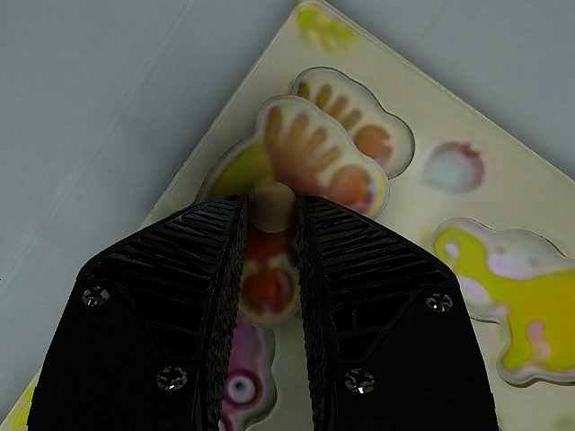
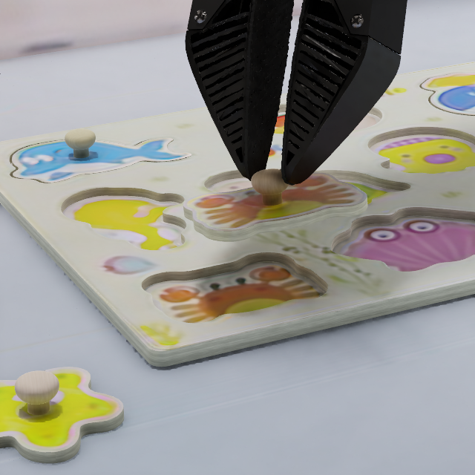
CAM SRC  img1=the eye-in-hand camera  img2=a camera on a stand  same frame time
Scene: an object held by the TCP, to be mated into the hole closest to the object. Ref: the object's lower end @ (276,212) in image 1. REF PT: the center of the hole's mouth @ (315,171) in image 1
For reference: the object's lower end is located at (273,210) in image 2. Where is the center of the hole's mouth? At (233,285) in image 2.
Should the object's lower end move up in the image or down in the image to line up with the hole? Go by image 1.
Up
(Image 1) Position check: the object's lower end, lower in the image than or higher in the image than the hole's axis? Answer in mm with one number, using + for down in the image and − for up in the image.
11
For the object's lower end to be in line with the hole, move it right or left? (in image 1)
Right
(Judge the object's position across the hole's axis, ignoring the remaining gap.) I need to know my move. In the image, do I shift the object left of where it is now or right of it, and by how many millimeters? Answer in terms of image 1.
Right of it, 10 mm
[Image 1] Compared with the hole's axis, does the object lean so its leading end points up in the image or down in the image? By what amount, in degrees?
1° up
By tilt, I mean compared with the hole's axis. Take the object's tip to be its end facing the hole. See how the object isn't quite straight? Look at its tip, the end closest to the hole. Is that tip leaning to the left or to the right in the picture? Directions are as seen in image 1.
Left
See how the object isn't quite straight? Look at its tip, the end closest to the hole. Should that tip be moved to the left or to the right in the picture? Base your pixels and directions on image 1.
Right
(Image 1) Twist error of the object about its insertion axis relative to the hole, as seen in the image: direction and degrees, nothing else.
clockwise 3°
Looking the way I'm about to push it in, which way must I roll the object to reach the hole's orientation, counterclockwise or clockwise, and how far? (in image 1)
Counterclockwise, 3°.
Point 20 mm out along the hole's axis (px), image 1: (314,171)
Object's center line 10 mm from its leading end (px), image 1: (276,215)
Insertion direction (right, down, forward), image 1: [0.06, -0.07, 1.00]
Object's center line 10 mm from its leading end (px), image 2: (271,182)
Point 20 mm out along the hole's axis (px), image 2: (231,232)
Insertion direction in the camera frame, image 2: [0.03, 0.92, 0.39]
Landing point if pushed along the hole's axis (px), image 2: (275,278)
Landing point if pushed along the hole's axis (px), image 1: (282,207)
